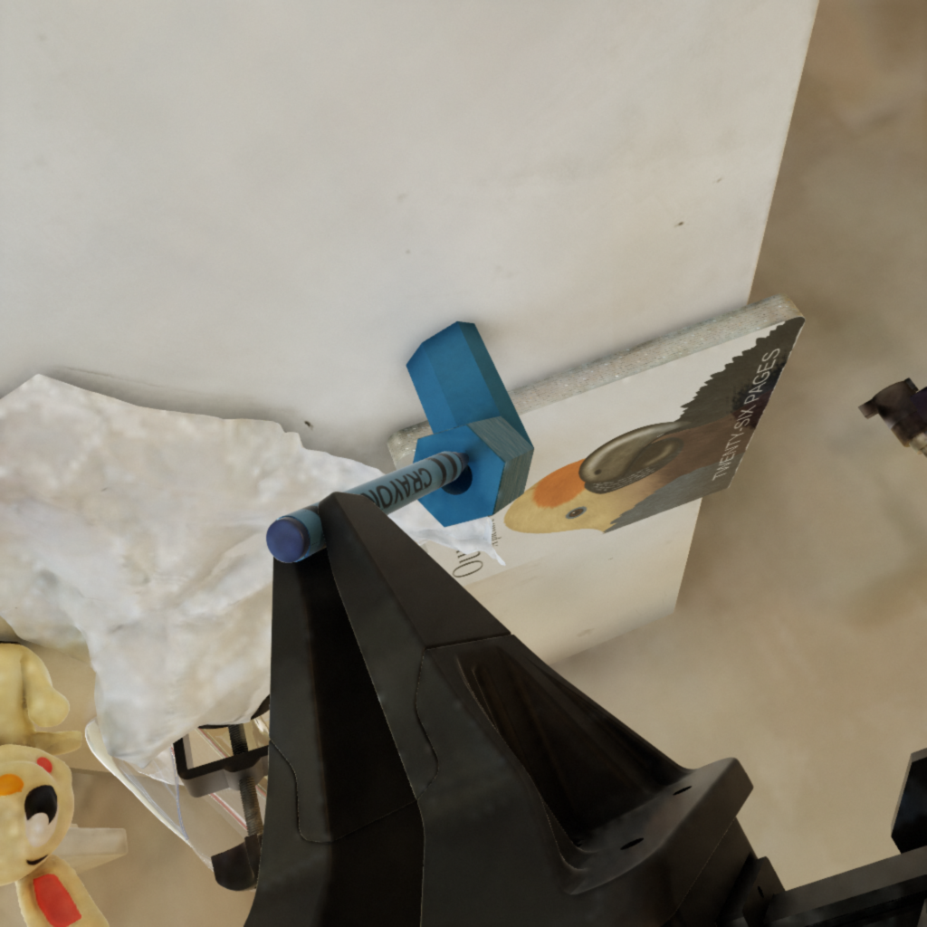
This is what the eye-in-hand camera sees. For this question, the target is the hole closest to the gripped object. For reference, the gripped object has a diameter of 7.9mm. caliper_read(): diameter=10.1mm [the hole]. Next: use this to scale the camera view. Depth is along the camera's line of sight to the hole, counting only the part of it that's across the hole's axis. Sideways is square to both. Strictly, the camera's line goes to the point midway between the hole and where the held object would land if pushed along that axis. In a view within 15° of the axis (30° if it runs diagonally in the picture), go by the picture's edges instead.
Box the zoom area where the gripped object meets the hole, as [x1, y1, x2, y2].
[390, 390, 530, 530]
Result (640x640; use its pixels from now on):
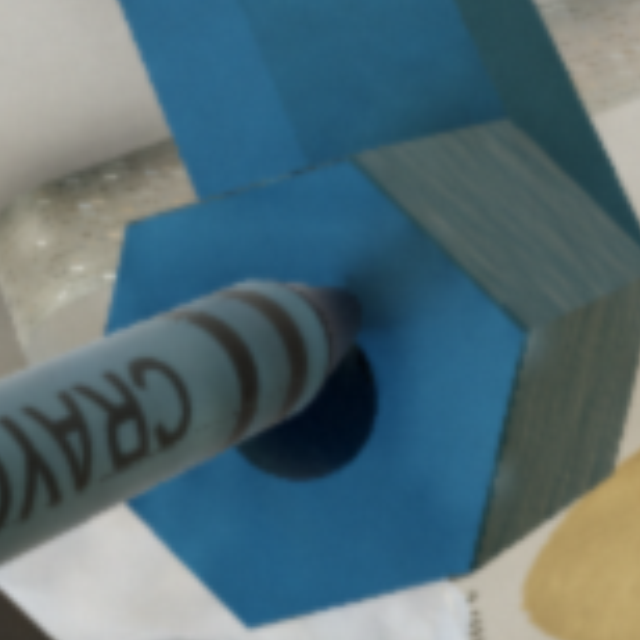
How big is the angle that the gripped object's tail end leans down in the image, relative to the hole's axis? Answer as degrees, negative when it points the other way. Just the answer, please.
1
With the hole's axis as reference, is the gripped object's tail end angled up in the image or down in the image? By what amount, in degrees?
1 deg down
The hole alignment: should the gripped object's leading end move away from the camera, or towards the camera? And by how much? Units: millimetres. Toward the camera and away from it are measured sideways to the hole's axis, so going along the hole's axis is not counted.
4.6 mm away
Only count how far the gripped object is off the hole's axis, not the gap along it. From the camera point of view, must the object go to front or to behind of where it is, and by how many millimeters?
To behind, 4.6 mm
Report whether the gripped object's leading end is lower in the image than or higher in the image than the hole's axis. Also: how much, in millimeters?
3.5 mm higher
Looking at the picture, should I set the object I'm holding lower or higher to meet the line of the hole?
lower
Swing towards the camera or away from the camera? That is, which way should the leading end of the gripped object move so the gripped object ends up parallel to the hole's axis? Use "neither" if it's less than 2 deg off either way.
away
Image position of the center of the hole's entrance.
(296, 397)
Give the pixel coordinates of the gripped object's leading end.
(338, 315)
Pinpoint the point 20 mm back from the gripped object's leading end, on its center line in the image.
(209, 374)
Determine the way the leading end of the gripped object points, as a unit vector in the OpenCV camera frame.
[0.34, -0.16, 0.93]
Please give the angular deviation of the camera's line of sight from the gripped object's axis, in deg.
22
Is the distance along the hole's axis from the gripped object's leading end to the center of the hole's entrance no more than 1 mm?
yes
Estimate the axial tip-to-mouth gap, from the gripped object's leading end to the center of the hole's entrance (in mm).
0.8
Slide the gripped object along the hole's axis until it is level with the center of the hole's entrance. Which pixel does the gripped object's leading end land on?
(341, 313)
